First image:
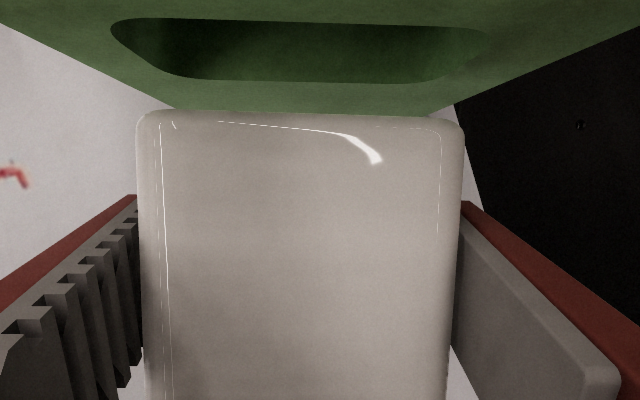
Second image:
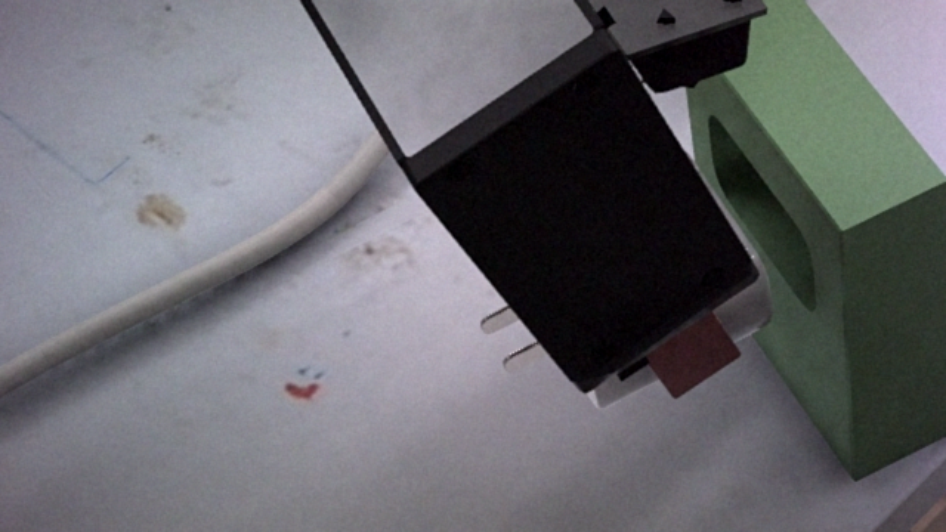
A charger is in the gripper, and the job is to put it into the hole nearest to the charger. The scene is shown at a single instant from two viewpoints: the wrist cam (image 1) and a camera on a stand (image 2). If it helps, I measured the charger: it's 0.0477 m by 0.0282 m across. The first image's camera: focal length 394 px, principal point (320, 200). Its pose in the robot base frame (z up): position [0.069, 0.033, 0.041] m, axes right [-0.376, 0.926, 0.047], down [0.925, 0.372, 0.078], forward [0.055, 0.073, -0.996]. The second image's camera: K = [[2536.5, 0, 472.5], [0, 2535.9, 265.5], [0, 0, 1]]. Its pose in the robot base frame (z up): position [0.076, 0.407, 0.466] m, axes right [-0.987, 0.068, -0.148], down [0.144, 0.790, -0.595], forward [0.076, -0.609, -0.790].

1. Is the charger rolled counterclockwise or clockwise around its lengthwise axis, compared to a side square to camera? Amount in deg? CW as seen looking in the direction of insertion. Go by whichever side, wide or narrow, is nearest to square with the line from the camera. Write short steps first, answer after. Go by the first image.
Across its leading end, its midline runs from (154, 114) to (442, 123)
Square to the camera, that would run from (157, 114) to (445, 122)
So it's rolled about 3° clockwise
=> clockwise, 3 degrees
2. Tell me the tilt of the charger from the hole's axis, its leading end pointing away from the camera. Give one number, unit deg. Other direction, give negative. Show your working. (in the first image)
Leading end at (303, 118)
30 mm back along its center line: (300, 296)
If it were straight, that would be at (302, 299)
The difference has a component of 3.1 px away from the camera
At about 1.92 px/mm, that's 3.1 / 1.92 = 1.6 mm
Its tail end leans asin(1.6 / 30) = 3° that way, so its leading end points toward the camera
=> -3
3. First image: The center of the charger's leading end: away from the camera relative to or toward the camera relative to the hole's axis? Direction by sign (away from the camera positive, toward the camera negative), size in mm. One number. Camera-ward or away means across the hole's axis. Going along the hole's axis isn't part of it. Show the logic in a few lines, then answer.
The first image: leading end at (303, 118), hole at (304, 59)
The second image: leading end at (728, 230), hole at (761, 213)
Let g be the gap along the axis, d the offset away from the first image's camera, and s the offset to the right in the first image
s ≈ -0.1 mm
In the first image it looks 9.0 mm out along the axis: 0.97 g + 0.26 d = 9.0
In the second image it looks 0.4 mm across the axis (down is positive): 0.58 d + 0.81 s = 0.4
Solving: g = 9.1 mm, d = 0.8 mm
=> 0.8
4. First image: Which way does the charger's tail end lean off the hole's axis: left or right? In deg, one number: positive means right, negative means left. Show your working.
Leading end at (303, 118)
30 mm back along its center line: (300, 296)
If it were straight, that would be at (302, 299)
The difference has a component of 1.9 px left
At about 5.89 px/mm, that's 1.9 / 5.89 = 0.3 mm
Its tail end leans asin(0.3 / 30) = 1° that way, so its leading end points right
=> -1
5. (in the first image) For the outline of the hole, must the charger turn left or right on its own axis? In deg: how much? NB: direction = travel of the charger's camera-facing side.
left, 2 degrees
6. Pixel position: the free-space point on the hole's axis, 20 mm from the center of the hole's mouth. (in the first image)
(303, 185)
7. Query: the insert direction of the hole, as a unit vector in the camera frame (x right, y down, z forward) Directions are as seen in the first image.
[0.01, -1.00, -0.08]
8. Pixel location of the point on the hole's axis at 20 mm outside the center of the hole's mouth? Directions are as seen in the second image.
(688, 247)
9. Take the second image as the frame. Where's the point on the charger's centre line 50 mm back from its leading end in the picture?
(545, 323)
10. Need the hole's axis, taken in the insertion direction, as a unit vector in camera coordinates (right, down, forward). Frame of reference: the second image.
[0.89, -0.42, 0.15]
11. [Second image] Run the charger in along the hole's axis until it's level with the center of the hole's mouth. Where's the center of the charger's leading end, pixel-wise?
(761, 214)
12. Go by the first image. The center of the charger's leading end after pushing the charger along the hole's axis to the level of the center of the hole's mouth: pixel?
(304, 61)
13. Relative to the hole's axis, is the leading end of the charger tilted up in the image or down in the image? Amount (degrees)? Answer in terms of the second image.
up, 1 degree
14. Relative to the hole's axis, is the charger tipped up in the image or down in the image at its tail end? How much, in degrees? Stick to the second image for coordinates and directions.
down, 1 degree
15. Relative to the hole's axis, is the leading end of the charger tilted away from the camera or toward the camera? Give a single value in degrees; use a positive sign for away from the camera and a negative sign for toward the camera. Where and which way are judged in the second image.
-3
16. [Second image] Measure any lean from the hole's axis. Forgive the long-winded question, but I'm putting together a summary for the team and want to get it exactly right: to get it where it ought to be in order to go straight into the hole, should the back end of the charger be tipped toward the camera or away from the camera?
Toward
